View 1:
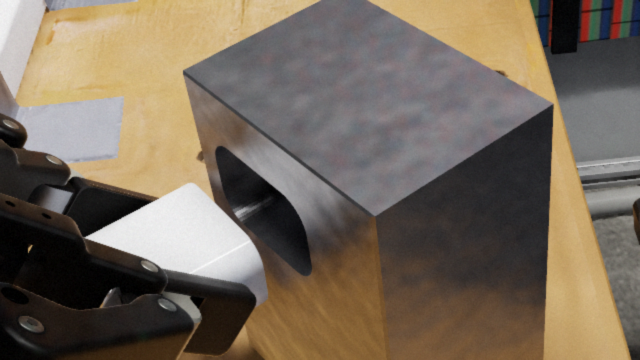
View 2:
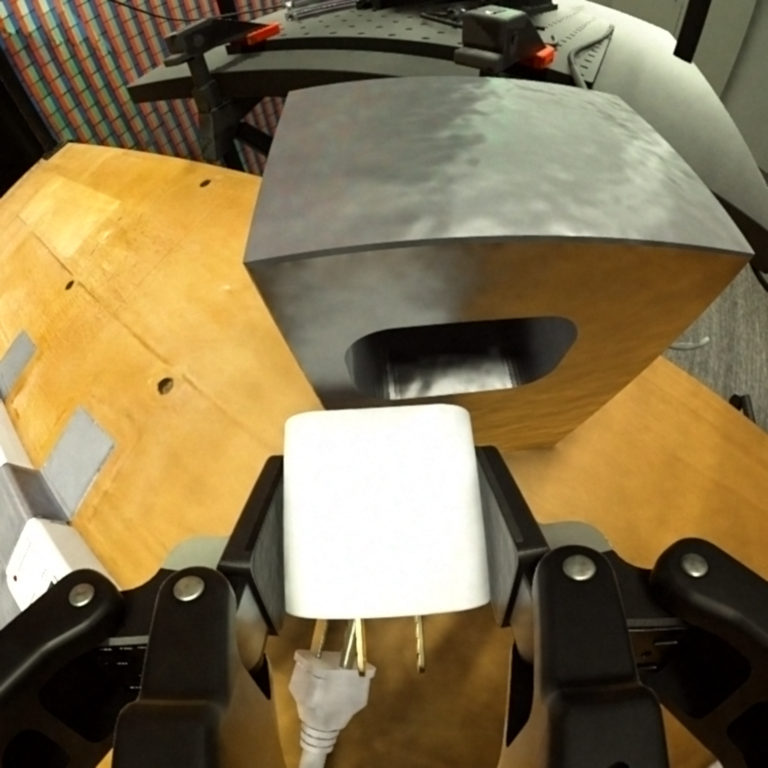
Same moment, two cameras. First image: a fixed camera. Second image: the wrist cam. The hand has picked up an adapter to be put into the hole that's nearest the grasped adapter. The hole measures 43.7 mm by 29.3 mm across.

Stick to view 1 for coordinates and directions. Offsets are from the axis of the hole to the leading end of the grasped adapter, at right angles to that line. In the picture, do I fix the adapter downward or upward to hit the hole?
Fix it upward in the picture.
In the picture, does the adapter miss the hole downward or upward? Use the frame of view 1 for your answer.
It misses downward in the picture.
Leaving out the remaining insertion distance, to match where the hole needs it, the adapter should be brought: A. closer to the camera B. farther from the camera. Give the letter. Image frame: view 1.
A
